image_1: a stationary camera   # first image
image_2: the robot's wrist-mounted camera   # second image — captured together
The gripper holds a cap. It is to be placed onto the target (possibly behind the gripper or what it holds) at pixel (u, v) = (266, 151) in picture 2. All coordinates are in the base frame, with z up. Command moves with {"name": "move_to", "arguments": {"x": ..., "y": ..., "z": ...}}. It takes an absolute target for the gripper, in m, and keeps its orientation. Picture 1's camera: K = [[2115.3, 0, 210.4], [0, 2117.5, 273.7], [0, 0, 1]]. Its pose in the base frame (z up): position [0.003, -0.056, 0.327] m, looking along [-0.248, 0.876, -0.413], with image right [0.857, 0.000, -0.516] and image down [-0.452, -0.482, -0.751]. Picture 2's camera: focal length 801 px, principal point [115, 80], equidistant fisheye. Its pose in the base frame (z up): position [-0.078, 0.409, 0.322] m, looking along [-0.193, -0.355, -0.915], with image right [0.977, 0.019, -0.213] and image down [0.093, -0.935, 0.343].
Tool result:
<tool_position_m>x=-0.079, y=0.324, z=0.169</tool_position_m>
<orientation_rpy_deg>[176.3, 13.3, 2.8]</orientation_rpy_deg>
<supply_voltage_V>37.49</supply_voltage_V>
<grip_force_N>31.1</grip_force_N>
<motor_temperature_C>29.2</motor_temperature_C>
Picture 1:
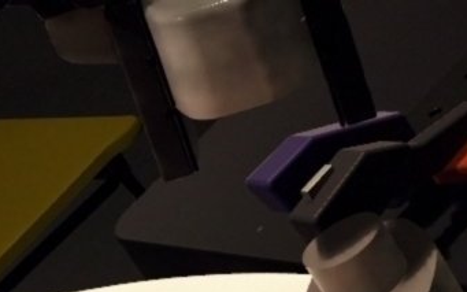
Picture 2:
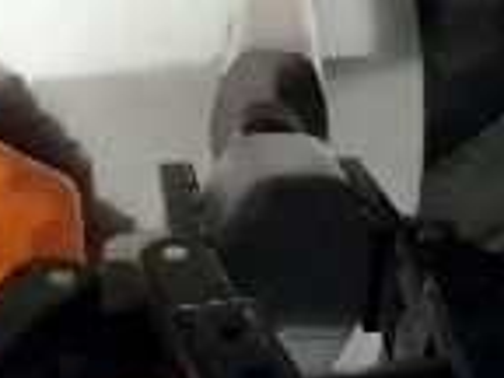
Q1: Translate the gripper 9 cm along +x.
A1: {"name": "move_to", "arguments": {"x": 0.011, "y": 0.324, "z": 0.169}}

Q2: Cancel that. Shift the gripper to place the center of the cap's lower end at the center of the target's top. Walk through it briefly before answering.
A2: Now at x=-0.079, y=0.324, z=0.169
Move by x=-0.002, y=-0.001, z=-0.042
x: -0.079 - 0.002 = -0.081
y: 0.324 - 0.001 = 0.323
z: 0.169 - 0.042 = 0.127
Answer: {"name": "move_to", "arguments": {"x": -0.081, "y": 0.323, "z": 0.127}}
